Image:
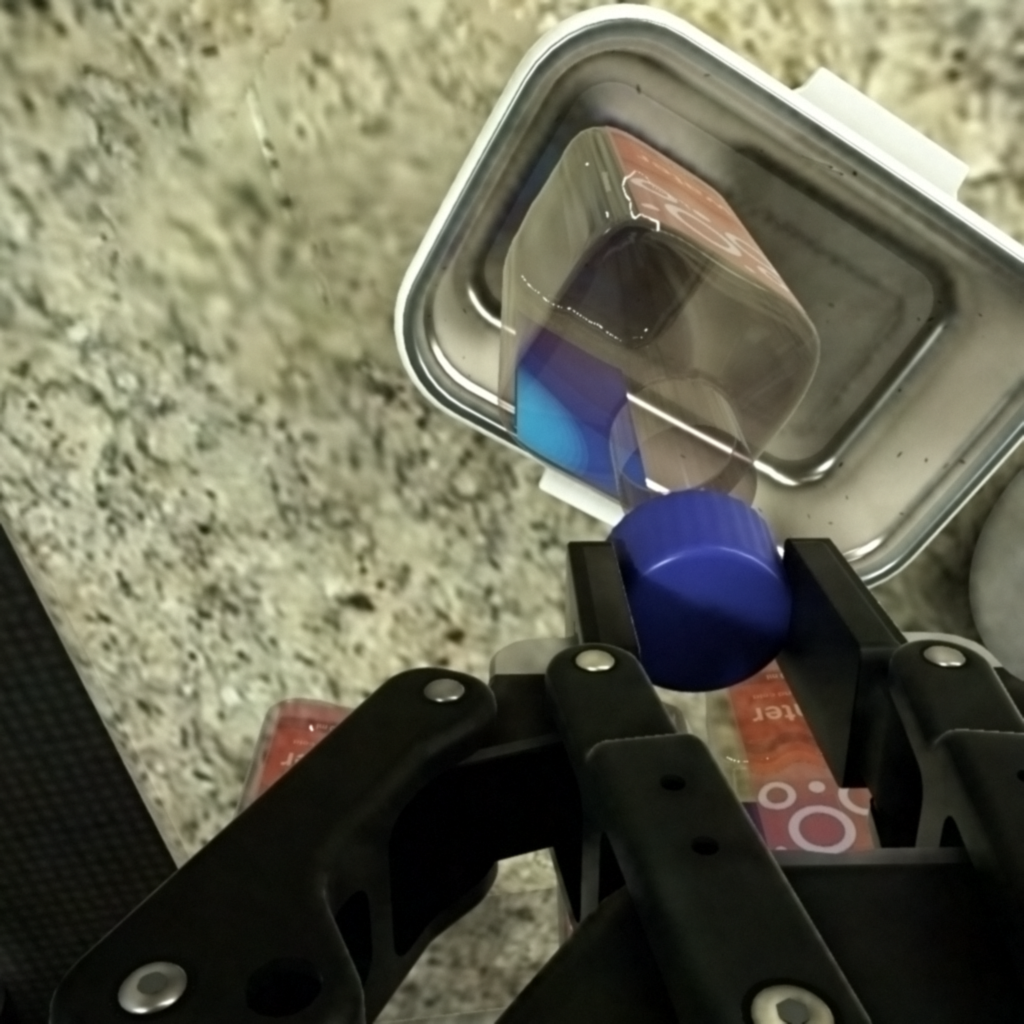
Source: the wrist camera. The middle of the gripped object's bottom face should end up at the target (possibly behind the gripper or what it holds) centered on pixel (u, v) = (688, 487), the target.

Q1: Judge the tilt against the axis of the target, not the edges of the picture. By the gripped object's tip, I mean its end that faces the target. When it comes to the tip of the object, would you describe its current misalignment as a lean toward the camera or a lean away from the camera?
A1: Toward

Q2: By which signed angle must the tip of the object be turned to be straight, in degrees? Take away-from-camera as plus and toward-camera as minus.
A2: +2°

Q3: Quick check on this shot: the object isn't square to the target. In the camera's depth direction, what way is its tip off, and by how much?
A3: Toward the camera, 2°

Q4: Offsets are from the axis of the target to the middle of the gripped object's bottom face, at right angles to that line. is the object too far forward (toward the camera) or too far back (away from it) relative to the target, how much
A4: too far back, 5.3 mm

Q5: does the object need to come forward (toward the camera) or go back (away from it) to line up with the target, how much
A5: forward, 5.3 mm

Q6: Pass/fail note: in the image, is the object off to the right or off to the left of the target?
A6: Off to the left

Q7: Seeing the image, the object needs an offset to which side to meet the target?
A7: The right

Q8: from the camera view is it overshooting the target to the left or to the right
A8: to the left
